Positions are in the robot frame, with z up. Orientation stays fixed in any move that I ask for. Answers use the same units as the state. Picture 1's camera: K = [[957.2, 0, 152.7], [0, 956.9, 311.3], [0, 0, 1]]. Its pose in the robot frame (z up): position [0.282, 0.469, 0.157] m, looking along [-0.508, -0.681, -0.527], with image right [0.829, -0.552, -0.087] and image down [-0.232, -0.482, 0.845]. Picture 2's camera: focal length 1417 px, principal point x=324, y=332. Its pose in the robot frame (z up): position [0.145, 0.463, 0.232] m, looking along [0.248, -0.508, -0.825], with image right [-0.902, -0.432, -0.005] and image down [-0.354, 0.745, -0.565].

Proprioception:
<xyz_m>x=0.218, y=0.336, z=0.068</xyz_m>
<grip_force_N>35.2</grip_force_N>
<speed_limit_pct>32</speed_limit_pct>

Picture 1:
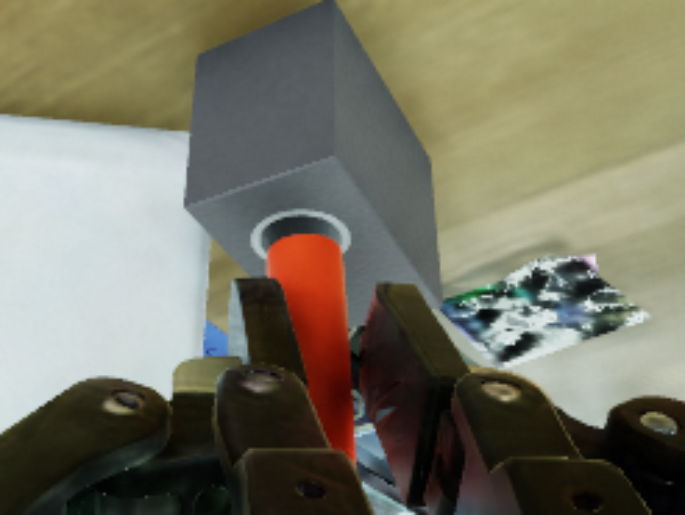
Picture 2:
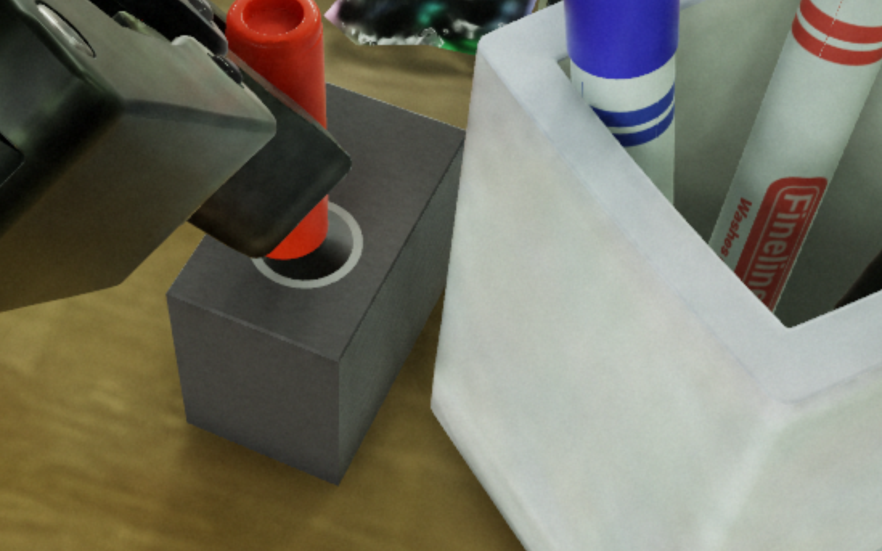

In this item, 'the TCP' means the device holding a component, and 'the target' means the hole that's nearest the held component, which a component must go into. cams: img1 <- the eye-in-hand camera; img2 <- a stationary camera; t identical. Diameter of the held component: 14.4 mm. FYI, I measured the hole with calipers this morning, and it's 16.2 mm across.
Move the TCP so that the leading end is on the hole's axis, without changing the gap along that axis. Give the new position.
x=0.216, y=0.333, z=0.068
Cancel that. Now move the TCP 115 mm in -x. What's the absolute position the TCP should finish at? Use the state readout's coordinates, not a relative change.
x=0.103, y=0.336, z=0.068
